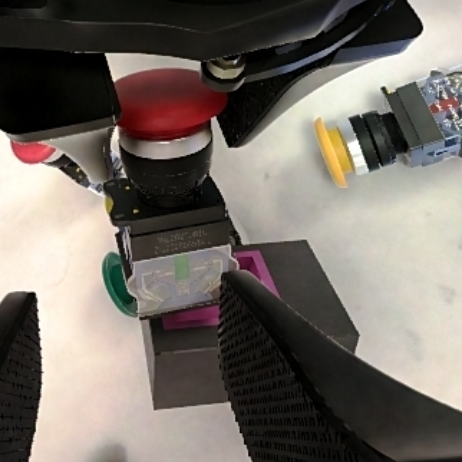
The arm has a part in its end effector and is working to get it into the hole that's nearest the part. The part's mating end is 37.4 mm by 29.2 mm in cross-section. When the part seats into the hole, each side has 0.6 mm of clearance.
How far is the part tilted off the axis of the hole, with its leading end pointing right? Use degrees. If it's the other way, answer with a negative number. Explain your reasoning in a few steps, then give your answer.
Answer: Leading end at (175, 283)
50 mm back along its center line: (167, 162)
If it were straight, that would be at (179, 168)
The difference has a component of 12.7 px left
At about 3.16 px/mm, that's 12.7 / 3.16 = 4.0 mm
Its back end leans asin(4.0 / 50) = 5° that way, so its leading end points right
So: 5
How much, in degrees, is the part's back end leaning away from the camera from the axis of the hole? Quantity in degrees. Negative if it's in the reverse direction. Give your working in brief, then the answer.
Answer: Leading end at (175, 283)
50 mm back along its center line: (167, 162)
If it were straight, that would be at (179, 168)
The difference has a component of 5.3 px farther from the camera
At about 1.76 px/mm, that's 5.3 / 1.76 = 3.0 mm
Its back end leans asin(3.0 / 50) = 3° that way, so its leading end points closer to the camera
So: 3
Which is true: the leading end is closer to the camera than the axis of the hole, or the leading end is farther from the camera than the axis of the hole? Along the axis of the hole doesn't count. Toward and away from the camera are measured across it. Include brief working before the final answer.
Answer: Leading end at (175, 283), hole at (215, 286)
Gap along the axis ≈ 15.0 mm
Pushed straight in, it lands at (174, 312)
Its miss has a component of 29.4 px closer to the camera
Scale that way ≈ 1.97 px/mm
Offset = 29.4 / 1.97 = 14.9 mm
So: closer
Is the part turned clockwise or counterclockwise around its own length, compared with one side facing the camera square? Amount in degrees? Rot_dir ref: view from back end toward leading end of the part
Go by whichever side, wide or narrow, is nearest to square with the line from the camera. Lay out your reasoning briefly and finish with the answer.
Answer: Across its leading end, its midline runs from (130, 291) to (219, 275)
Square to the camera, that would run from (130, 285) to (221, 281)
So it's rolled about 12° counterclockwise
So: 12 degrees counterclockwise
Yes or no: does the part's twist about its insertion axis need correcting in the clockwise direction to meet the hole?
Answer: Yes
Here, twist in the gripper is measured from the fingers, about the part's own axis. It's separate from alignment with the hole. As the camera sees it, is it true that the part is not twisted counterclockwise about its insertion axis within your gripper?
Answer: Yes
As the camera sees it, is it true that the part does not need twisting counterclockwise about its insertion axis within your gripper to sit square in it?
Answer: No
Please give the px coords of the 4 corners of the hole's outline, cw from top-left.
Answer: (161, 263), (252, 256), (275, 312), (173, 322)
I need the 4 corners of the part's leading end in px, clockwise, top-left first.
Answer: (124, 265), (207, 250), (232, 302), (138, 321)
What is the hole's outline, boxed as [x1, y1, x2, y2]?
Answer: [161, 256, 275, 322]
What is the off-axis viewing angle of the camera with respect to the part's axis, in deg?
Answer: 48
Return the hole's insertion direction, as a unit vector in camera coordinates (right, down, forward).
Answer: [0.01, 0.86, 0.52]
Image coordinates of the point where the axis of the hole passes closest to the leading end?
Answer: (217, 258)
